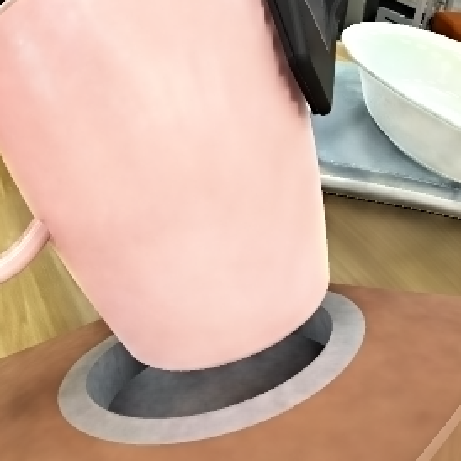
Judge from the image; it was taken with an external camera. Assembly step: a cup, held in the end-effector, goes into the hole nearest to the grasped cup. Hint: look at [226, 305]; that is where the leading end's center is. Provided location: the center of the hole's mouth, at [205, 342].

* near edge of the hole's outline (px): [217, 410]
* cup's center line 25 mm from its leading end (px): [186, 202]
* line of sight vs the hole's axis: 68°
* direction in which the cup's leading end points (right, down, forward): [0.34, 0.88, 0.35]
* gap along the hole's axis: 4.7 mm
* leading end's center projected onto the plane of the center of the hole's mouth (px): [231, 324]
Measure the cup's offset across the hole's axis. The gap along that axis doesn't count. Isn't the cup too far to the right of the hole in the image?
Yes
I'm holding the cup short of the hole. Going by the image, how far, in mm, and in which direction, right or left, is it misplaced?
6.5 mm, right
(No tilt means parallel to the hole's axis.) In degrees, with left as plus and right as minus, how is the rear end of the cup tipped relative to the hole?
+6°
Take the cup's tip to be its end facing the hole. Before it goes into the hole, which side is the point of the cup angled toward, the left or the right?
It's angled toward the right.
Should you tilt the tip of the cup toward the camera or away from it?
toward
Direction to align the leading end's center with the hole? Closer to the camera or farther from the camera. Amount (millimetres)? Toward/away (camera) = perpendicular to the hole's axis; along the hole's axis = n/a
6.4 mm closer
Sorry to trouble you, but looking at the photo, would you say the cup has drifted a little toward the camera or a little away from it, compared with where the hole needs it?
away
